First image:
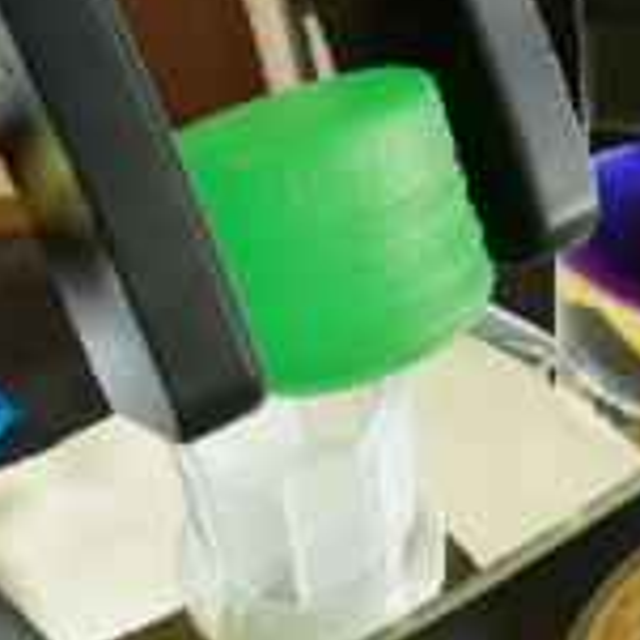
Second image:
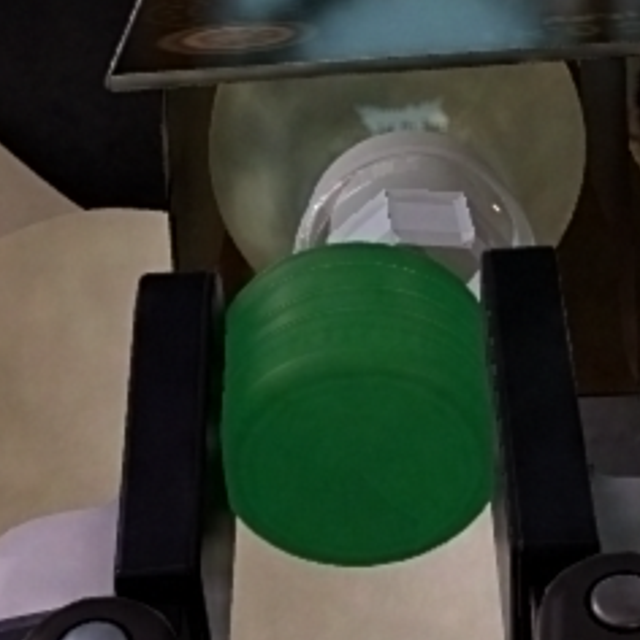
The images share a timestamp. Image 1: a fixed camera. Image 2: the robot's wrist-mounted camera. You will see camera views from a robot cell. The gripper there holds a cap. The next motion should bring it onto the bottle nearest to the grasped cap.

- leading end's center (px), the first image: (343, 329)
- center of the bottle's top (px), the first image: (280, 399)
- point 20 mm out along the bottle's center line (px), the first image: (228, 177)
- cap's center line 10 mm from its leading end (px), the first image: (305, 210)
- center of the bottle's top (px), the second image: (424, 326)
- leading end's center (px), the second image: (354, 344)
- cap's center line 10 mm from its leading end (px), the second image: (358, 412)
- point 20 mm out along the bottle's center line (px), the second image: (436, 404)
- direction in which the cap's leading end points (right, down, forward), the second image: [-0.04, -0.63, 0.78]
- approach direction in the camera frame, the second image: [-0.03, -0.37, 0.93]
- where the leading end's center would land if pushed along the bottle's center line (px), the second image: (354, 331)
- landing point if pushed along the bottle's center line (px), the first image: (349, 364)

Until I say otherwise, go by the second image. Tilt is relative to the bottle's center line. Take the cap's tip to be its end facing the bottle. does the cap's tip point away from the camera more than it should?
no

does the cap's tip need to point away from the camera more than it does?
yes

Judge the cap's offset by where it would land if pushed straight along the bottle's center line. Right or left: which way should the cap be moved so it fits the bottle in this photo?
right

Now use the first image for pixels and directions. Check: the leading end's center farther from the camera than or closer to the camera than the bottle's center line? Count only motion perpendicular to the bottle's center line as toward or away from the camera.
farther

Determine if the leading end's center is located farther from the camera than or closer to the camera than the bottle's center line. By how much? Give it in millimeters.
2.8 mm farther
